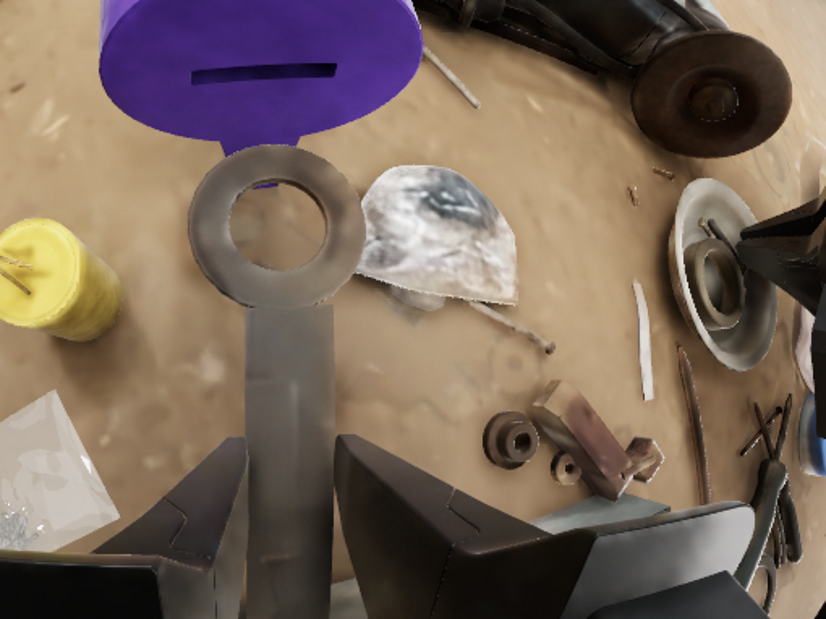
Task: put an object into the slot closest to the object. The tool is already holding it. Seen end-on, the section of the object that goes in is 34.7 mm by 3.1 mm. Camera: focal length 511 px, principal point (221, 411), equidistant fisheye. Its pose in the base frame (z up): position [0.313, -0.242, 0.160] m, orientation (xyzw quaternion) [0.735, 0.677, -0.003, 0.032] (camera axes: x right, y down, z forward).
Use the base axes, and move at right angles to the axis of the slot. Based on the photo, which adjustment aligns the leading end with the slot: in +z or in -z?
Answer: -z
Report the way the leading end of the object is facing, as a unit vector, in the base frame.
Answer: [-1.00, 0.07, 0.00]
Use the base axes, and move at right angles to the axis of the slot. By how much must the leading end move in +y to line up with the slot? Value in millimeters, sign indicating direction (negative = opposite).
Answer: +1
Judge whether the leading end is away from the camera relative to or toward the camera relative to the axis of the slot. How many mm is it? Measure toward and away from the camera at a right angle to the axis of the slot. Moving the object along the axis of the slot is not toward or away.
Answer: toward, 9 mm
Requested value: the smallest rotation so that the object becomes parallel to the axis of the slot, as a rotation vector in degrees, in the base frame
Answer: [0, 0, 4]
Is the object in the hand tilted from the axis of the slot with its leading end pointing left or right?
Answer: right
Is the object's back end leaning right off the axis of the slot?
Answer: no
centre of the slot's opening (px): (263, 72)
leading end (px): (274, 146)
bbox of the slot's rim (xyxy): [188, 63, 337, 85]
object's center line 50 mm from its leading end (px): (280, 361)
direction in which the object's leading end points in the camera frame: [-0.01, -1.00, -0.05]
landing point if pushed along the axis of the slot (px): (260, 53)
